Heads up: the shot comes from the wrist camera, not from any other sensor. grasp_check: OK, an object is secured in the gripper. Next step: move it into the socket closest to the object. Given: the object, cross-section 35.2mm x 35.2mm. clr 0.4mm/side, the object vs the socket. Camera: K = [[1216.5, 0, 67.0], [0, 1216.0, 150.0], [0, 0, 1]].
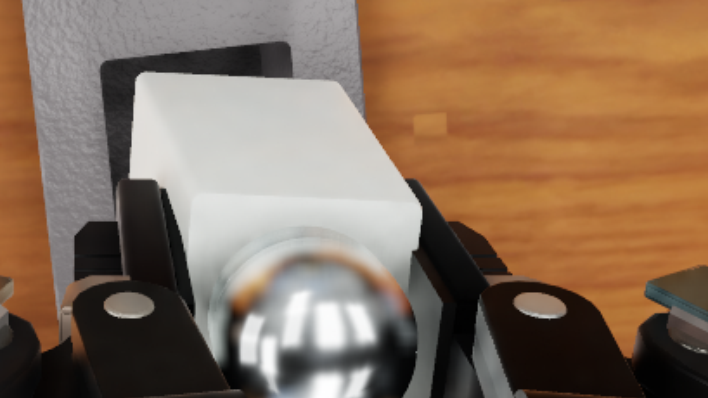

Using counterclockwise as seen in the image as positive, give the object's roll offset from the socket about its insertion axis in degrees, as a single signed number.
-9

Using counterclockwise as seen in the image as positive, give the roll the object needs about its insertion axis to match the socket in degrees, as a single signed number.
9

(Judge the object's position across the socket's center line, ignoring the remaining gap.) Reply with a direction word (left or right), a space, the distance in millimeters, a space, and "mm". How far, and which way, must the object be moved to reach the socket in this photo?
left 2 mm

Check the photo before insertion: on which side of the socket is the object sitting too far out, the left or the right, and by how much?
The right, 2 mm

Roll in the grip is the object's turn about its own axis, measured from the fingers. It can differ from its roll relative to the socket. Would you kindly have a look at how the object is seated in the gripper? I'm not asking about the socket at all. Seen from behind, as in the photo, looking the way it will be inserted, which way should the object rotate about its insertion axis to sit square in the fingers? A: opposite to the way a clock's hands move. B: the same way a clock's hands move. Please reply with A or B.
A

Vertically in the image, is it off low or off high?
Low

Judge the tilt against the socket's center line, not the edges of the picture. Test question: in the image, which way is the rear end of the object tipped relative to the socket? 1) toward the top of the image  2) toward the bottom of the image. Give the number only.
2
